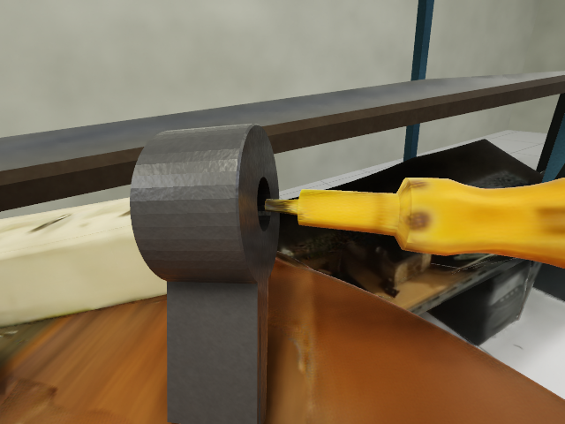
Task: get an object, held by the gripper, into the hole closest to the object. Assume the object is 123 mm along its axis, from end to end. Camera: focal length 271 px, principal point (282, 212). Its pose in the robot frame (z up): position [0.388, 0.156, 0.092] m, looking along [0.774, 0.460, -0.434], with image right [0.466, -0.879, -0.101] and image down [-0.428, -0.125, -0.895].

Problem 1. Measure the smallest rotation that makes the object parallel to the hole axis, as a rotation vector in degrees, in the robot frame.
[-3, -1, 5]
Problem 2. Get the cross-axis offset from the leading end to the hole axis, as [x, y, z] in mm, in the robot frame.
[0.3, 0.1, 0.1]
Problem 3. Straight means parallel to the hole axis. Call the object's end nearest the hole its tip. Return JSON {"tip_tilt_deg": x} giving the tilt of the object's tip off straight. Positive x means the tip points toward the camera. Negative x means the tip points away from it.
{"tip_tilt_deg": -3.3}
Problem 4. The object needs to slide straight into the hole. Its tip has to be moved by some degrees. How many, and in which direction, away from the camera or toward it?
3.3 degrees, toward the camera.
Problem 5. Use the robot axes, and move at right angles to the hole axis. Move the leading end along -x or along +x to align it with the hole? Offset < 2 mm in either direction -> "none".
none
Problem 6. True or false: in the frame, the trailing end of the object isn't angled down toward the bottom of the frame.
False
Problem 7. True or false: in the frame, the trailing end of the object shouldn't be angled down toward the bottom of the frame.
True
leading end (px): (266, 205)
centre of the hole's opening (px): (264, 204)
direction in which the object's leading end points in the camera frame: [-0.97, -0.06, 0.24]
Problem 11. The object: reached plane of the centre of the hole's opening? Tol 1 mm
yes
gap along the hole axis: 1 mm
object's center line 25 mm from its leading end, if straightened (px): (347, 203)
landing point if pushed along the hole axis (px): (264, 205)
